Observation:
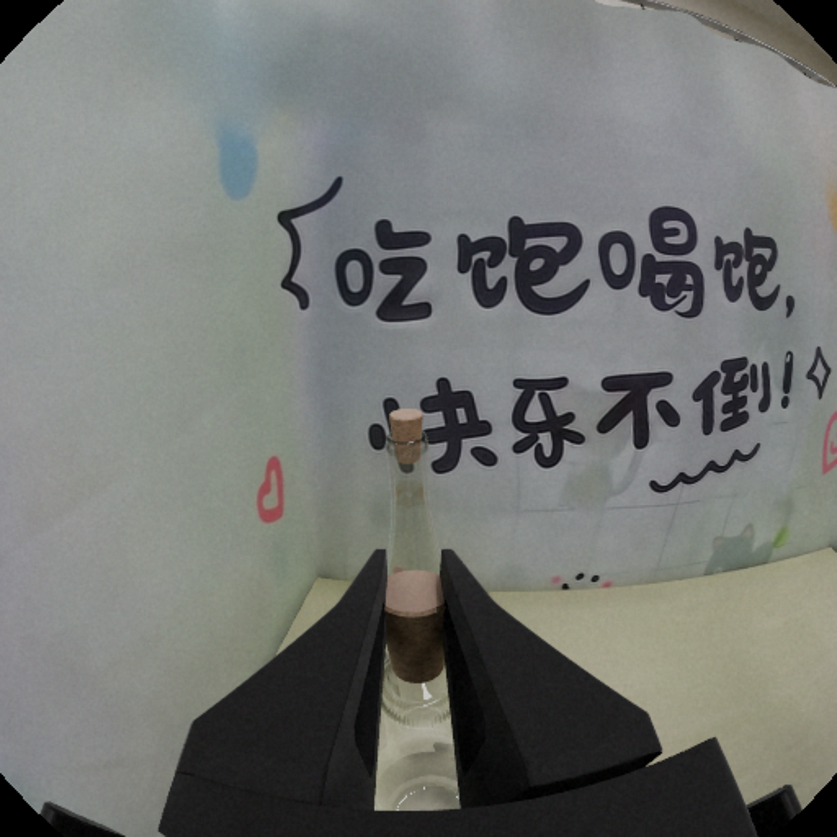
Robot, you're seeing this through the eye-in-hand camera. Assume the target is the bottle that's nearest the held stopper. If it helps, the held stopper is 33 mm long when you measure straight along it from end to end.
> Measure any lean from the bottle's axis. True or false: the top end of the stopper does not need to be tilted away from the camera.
True
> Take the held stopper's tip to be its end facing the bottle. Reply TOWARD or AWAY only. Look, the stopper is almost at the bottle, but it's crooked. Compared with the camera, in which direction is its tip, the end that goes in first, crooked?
TOWARD
